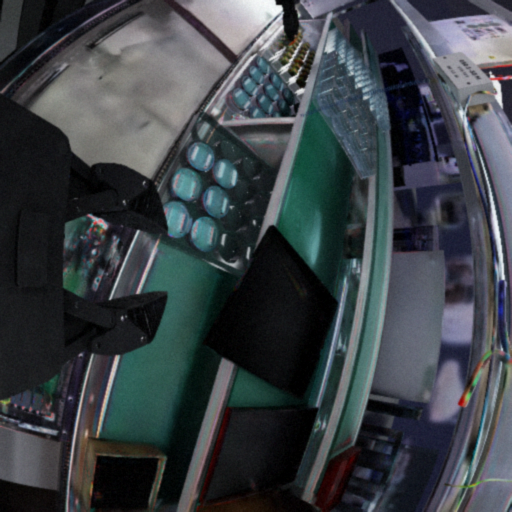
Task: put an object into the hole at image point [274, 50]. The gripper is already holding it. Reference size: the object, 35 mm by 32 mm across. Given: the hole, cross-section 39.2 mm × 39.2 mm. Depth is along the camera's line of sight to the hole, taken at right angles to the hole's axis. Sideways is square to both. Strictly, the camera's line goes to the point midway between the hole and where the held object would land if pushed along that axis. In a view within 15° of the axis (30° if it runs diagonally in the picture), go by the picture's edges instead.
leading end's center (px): (284, 46)
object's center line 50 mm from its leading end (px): (294, 36)
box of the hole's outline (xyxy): [268, 44, 279, 57]
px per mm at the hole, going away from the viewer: 0.1
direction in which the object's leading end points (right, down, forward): [-0.55, 0.14, 0.82]

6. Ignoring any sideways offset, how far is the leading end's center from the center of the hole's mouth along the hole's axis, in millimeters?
Can't tell exactly at this size: about 0 to 84 mm. A closer look would settle it.
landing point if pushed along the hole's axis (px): (276, 50)

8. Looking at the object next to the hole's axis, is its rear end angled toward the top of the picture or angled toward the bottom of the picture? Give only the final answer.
up

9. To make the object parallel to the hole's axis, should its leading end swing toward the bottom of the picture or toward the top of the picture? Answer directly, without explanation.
up

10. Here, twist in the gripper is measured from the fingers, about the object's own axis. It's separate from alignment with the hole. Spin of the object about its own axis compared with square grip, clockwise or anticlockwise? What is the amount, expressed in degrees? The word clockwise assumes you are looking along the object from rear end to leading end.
Can't tell exactly from this view: probably between 46° clockwise and 1° clockwise. A closer look or another angle would help.

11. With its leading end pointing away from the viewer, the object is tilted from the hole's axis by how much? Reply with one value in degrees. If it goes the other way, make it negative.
3

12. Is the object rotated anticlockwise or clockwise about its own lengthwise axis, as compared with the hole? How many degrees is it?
Can't tell exactly from this view: probably between 56° clockwise and 12° clockwise. A closer look or another angle would help.
